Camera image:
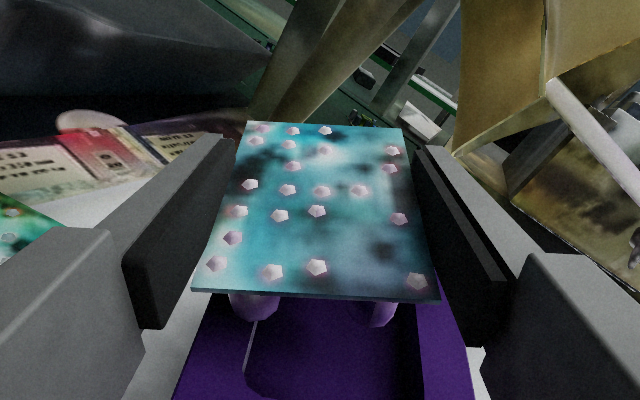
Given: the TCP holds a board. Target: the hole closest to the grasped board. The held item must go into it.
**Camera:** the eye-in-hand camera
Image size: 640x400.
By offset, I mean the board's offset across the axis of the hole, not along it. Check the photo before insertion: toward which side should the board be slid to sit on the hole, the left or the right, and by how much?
The right, 10 mm

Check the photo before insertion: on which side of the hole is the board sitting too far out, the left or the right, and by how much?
The left, 10 mm

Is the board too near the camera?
No

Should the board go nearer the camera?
Yes

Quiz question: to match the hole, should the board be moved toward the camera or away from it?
Toward it

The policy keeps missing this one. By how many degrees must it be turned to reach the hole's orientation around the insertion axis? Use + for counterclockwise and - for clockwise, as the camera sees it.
-4°

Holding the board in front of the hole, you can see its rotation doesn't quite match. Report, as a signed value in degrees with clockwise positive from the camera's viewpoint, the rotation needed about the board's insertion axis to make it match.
+4 degrees

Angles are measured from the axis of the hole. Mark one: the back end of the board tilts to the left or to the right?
left
